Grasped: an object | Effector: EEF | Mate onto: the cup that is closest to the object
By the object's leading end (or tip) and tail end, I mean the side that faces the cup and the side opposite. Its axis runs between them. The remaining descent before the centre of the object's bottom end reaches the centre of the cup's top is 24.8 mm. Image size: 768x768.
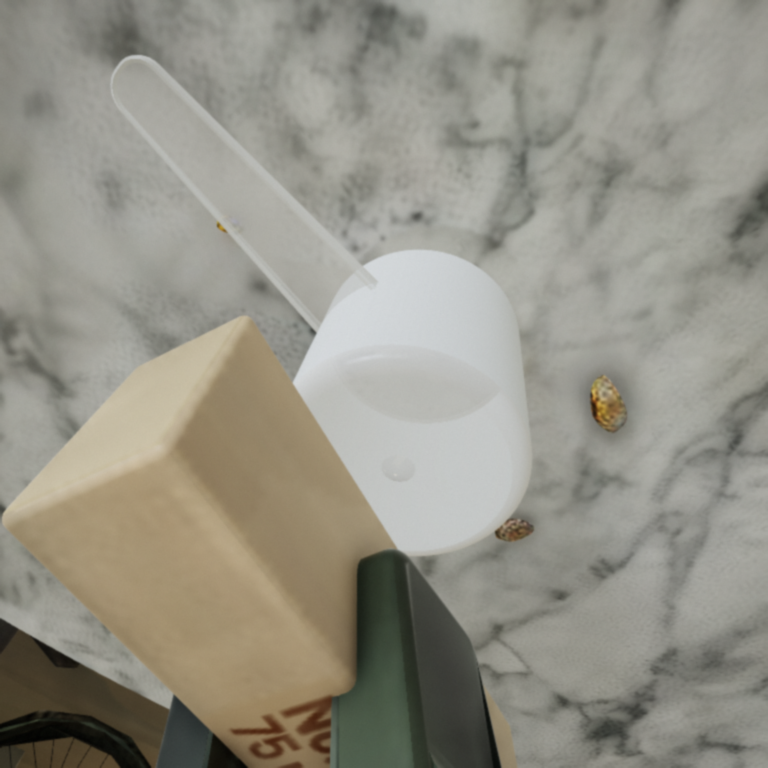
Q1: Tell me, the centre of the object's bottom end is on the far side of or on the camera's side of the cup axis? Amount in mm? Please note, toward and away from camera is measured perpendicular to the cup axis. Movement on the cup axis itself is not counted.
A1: camera's side, 2 mm
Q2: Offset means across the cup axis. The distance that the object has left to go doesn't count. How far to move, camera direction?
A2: 2 mm away from the camera.
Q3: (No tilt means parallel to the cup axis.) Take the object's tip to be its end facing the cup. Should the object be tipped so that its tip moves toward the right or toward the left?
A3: Its tip should move toward the right.
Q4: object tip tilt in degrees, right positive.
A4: -6
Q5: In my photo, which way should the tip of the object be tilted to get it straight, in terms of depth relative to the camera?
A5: Toward the camera
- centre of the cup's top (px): (396, 471)
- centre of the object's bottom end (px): (356, 577)
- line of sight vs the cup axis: 40°
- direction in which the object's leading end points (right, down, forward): [0.01, -0.45, 0.89]
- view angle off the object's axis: 46°
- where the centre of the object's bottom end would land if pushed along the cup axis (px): (382, 458)
